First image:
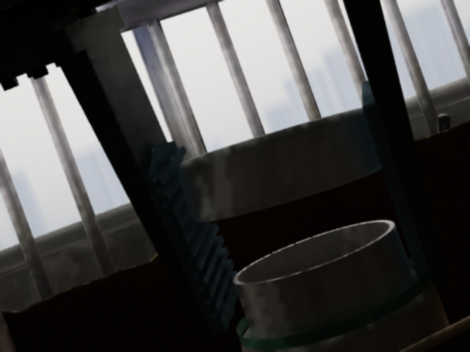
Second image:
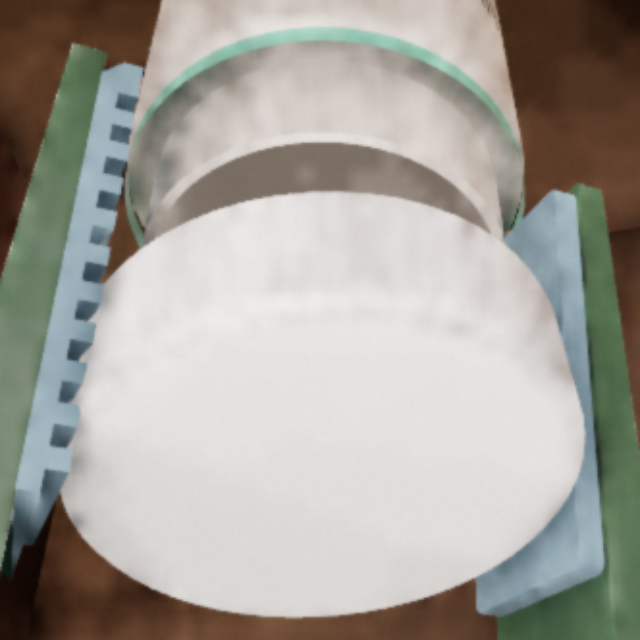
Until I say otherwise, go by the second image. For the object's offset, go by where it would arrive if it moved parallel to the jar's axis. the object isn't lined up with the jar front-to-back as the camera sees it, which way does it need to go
back, away from the camera
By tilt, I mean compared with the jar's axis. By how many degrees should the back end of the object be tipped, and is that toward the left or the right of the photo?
4°, toward the left.
